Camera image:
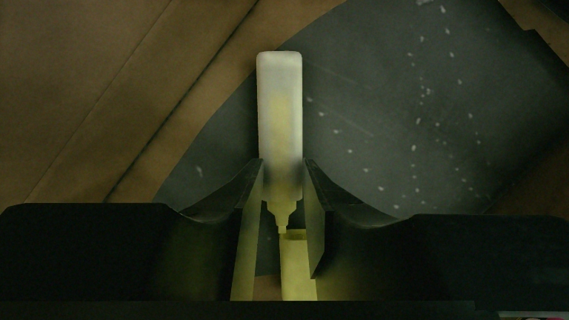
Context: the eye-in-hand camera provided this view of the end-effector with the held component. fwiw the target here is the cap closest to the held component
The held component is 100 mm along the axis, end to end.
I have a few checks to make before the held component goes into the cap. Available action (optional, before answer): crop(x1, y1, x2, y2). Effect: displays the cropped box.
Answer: crop(230, 160, 340, 270)
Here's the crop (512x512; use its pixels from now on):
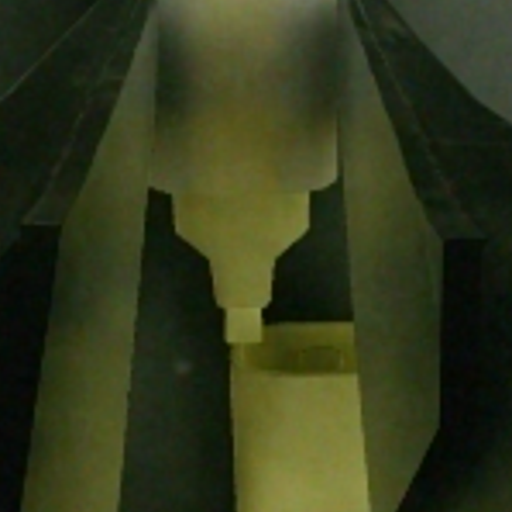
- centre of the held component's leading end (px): (243, 341)
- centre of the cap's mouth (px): (321, 347)
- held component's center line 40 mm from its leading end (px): (238, 35)
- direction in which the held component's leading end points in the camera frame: [0.01, 0.97, 0.25]
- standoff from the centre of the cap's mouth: 2.2 mm
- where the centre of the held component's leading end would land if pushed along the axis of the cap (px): (244, 357)
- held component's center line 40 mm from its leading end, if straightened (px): (232, 29)
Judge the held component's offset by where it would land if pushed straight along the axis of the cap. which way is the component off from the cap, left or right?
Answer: left
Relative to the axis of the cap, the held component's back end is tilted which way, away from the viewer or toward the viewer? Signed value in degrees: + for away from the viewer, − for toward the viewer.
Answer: -4
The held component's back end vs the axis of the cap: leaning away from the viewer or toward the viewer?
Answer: toward
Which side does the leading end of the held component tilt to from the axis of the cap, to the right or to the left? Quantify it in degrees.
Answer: left, 1 deg
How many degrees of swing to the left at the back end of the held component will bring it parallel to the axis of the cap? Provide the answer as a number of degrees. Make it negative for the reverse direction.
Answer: 1
